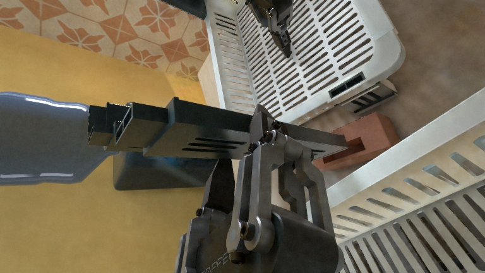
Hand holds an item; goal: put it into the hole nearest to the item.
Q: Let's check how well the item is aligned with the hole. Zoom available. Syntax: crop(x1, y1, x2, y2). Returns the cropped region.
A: crop(220, 73, 420, 273)
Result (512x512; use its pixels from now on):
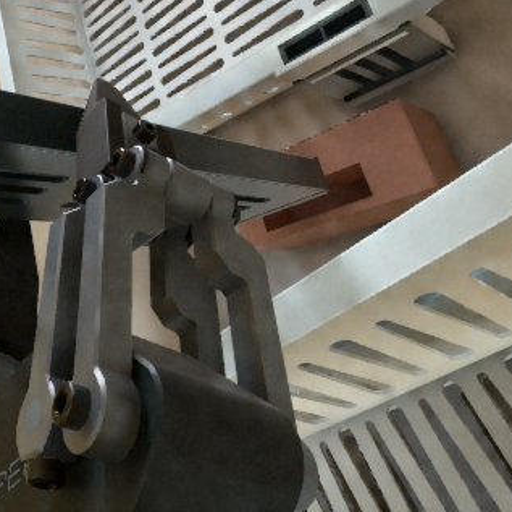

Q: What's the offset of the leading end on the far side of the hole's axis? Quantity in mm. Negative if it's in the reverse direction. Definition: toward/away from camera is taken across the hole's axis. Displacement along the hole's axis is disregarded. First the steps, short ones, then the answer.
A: Leading end at (287, 197), hole at (310, 199)
Gap along the axis ≈ 16.6 mm
Pushed straight in, it lands at (304, 199)
Its miss has a component of 5.6 px further from the camera
Scale that way ≈ 1.96 px/mm
Offset = 5.6 / 1.96 = 2.9 mm
=> 2.9

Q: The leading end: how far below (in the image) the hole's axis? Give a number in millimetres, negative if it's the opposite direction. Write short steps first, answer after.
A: Leading end at (287, 197), hole at (310, 199)
Gap along the axis ≈ 16.6 mm
Pushed straight in, it lands at (304, 199)
Its miss has a component of 1.4 px toward the bottom of the picture
Scale that way ≈ 2.01 px/mm
Offset = 1.4 / 2.01 = 0.7 mm
=> 0.7

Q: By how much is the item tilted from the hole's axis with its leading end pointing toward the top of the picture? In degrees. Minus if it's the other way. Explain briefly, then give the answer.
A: Leading end at (287, 197)
50 mm back along its center line: (228, 190)
If it were straight, that would be at (226, 190)
The difference has a component of 0.7 px toward the bottom of the picture
At about 2.36 px/mm, that's 0.7 / 2.36 = 0.3 mm
Its tail end leans asin(0.3 / 50) = 0° that way
=> 0

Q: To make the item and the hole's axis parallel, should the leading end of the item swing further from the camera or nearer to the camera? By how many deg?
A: Nearer, 1 degree
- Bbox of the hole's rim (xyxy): [257, 162, 372, 232]
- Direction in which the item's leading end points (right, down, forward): [0.77, 0.10, 0.63]
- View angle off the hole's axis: 27 degrees
